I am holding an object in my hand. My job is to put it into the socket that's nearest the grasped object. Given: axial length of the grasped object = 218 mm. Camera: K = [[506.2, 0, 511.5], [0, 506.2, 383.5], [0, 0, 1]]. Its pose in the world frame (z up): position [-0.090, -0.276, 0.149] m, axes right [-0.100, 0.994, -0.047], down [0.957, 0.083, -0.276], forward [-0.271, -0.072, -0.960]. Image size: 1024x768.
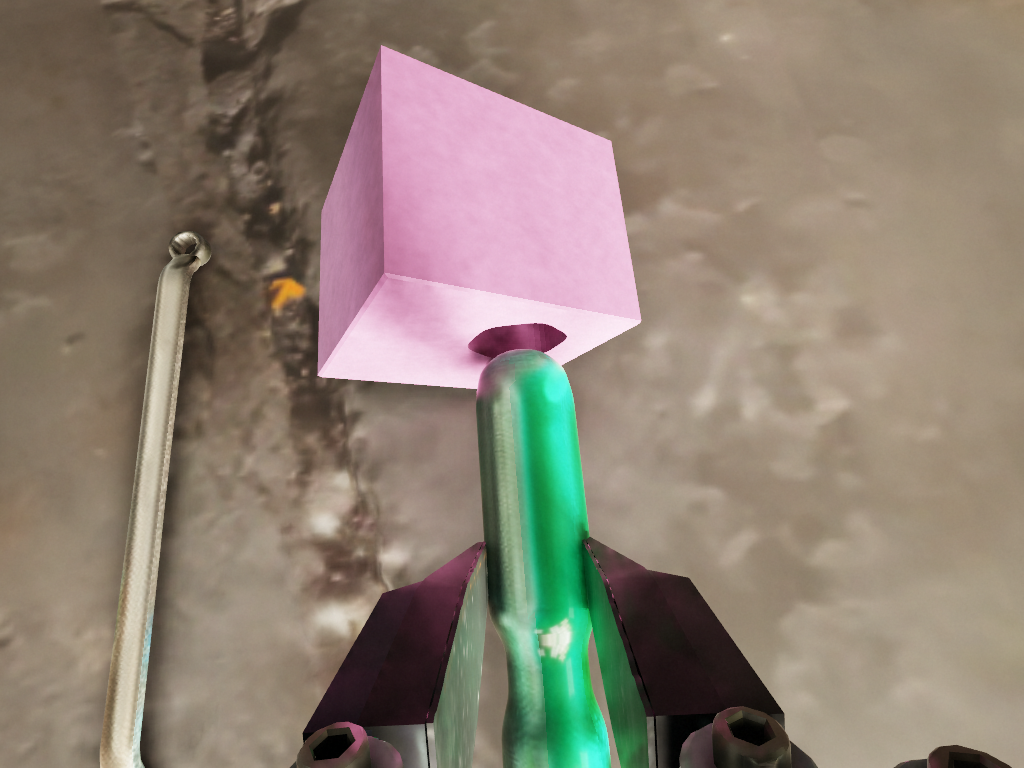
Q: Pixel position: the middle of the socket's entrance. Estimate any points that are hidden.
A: x=517, y=342
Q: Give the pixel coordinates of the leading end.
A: x=519, y=352
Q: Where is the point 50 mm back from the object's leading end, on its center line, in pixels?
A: x=540, y=589
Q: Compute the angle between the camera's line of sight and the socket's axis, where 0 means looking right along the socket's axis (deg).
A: 69°
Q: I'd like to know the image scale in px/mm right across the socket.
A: 4.5
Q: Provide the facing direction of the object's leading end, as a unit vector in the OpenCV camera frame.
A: [-0.08, -0.96, 0.27]
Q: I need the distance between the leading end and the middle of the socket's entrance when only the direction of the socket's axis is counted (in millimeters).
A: 1.7 mm
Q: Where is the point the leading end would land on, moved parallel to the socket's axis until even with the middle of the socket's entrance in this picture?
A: x=518, y=345
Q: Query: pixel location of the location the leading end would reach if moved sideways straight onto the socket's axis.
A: x=517, y=349
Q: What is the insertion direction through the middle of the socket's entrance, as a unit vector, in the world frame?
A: [-0.98, -0.18, 0.00]
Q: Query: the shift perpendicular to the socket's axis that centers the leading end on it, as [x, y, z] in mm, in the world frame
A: [0.1, -0.3, 2.1]
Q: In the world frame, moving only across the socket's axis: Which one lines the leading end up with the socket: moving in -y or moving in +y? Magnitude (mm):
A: -y, 0.3 mm
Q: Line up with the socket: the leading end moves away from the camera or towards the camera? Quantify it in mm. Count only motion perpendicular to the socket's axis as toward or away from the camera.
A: Towards, 2.1 mm
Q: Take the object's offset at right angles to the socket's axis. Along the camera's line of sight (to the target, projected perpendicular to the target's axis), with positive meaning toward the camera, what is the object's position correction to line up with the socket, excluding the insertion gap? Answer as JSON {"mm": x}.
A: {"mm": 2.1}
